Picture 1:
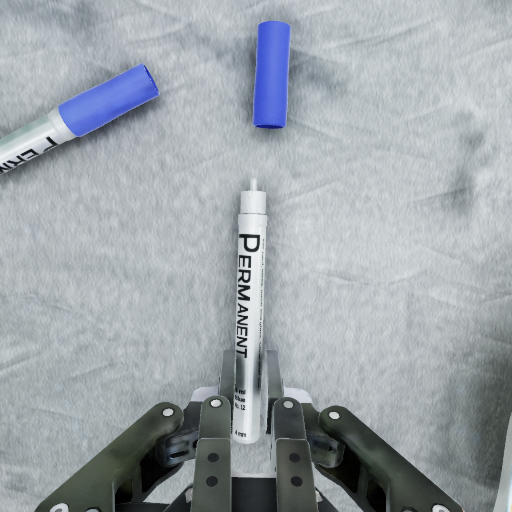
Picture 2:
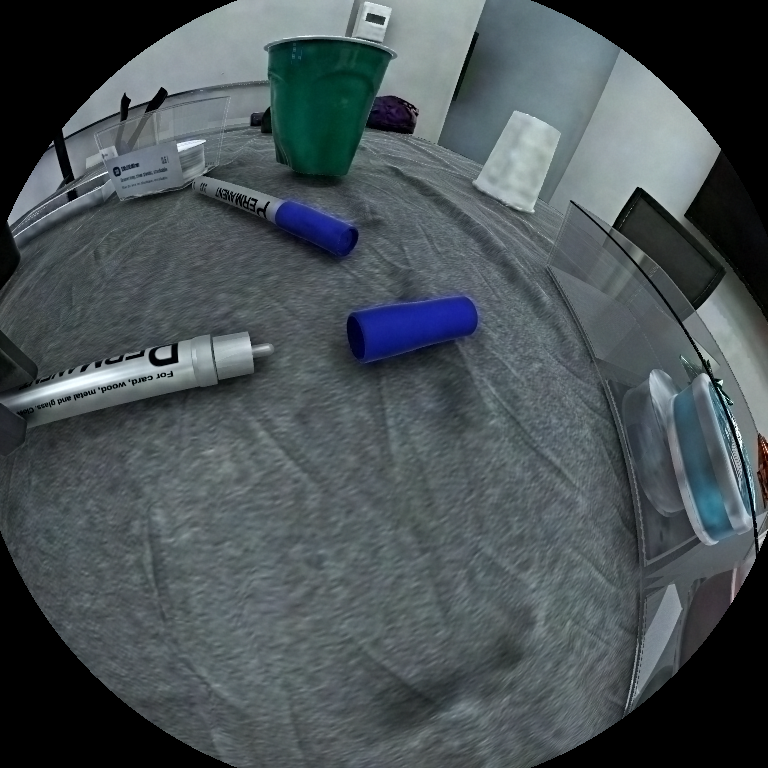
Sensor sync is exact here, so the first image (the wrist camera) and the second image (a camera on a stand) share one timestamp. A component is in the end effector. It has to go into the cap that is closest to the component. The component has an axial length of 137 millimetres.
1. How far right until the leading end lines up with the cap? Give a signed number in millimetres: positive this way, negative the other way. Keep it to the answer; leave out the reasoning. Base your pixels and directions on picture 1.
6.5
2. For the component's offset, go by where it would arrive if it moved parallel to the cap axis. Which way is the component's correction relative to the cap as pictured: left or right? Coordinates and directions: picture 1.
Right
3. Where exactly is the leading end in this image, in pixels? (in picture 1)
[253, 177]
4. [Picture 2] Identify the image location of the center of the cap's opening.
[355, 338]
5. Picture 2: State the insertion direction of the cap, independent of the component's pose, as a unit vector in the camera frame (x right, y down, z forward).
[0.88, -0.27, 0.38]
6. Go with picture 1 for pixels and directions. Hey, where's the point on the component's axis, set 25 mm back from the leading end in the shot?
[252, 226]
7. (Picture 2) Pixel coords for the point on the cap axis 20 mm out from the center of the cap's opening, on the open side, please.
[293, 353]
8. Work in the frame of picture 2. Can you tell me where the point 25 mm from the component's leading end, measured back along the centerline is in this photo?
[196, 362]
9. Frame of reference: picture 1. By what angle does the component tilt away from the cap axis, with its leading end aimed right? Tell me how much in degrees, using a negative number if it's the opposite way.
-0.9
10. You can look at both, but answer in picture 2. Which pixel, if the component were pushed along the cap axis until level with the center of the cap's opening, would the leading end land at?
[347, 330]
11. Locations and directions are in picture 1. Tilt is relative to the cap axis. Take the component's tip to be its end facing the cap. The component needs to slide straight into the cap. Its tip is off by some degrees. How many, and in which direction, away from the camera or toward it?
8.6 degrees, away from the camera.
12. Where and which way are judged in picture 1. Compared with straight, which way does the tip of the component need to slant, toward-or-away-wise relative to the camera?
Toward the camera
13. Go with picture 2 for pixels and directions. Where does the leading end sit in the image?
[274, 348]
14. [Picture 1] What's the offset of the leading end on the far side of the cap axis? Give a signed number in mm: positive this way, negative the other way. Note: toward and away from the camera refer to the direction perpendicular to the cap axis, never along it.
2.7
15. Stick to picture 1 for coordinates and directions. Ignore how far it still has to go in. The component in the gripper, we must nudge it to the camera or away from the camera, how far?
To the camera, 2.7 mm.
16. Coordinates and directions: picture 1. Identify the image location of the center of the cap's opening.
[269, 126]
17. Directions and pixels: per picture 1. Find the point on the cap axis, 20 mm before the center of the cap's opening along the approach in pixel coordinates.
[267, 168]
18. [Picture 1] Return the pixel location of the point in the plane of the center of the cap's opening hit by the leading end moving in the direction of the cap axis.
[256, 126]
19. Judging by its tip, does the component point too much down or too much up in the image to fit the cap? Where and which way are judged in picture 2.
down
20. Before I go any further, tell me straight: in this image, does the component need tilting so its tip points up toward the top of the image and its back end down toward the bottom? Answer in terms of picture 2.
Yes
